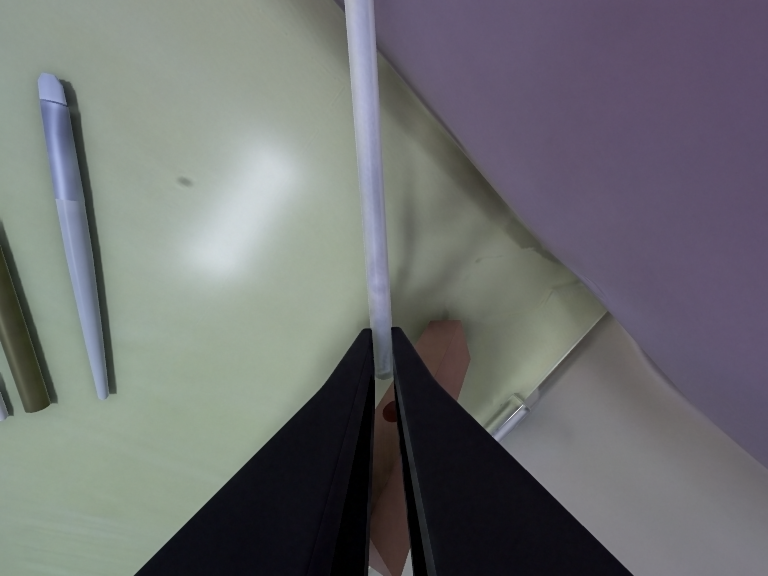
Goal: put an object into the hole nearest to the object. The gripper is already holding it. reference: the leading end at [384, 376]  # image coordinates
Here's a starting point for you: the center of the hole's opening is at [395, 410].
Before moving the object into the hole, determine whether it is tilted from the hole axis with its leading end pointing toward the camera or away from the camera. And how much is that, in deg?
Toward, 1 deg
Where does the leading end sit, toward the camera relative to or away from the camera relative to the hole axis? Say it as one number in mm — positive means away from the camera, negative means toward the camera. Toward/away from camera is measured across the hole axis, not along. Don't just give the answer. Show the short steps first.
Leading end at [384, 376], hole at [395, 410]
Gap along the axis ≈ 20.1 mm
Pushed straight in, it lands at [400, 416]
Its miss has a component of 7.8 px toward the camera
Scale that way ≈ 1.96 px/mm
Offset = 7.8 / 1.96 = 4.0 mm
Answer: -4.0
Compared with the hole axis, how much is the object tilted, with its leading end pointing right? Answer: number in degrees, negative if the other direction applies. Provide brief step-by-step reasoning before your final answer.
Leading end at [384, 376]
50 mm back along its center line: [375, 236]
If it were straight, that would be at [331, 246]
The difference has a component of 43.9 px right
At about 3.23 px/mm, that's 43.9 / 3.23 = 13.6 mm
Its tail end leans asin(13.6 / 50) = 16° that way, so its leading end points left
Answer: -16
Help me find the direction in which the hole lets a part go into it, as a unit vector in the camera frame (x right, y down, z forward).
[0.32, 0.90, 0.31]
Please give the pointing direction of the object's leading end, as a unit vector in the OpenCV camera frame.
[0.06, 0.97, 0.25]
